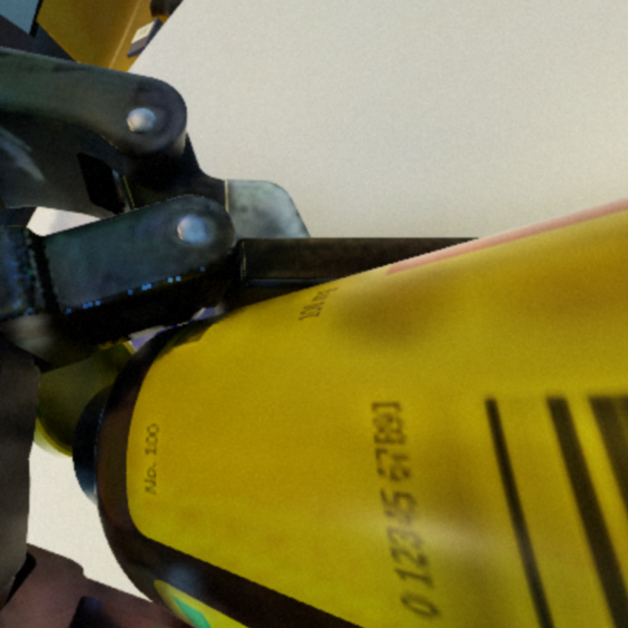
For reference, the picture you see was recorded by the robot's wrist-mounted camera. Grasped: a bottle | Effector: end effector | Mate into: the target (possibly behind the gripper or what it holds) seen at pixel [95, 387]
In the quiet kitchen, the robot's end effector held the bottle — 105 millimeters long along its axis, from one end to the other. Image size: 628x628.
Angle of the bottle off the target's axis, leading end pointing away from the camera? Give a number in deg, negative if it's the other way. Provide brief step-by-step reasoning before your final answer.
If it were straight, the bottle would be seen about 36° from end-on
It's seen about 35° from end-on
Its back end leans 36 - 35 = 1° towards the camera, so its leading end points away from the camera
=> 1
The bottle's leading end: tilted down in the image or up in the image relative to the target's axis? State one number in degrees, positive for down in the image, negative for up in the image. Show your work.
Leading end at [129, 443]
50 mm back along its center line: [334, 463]
If it were straight, that would be at [334, 453]
The difference has a component of 9.7 px down in the image
At about 7.69 px/mm, that's 9.7 / 7.69 = 1.3 mm
Its back end leans asin(1.3 / 50) = 1° that way, so its leading end points up in the image
=> -1
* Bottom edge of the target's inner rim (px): [96, 451]
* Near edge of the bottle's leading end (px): [72, 451]
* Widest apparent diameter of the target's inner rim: 121 px
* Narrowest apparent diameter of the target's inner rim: 104 px
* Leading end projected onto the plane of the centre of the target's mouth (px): [96, 442]
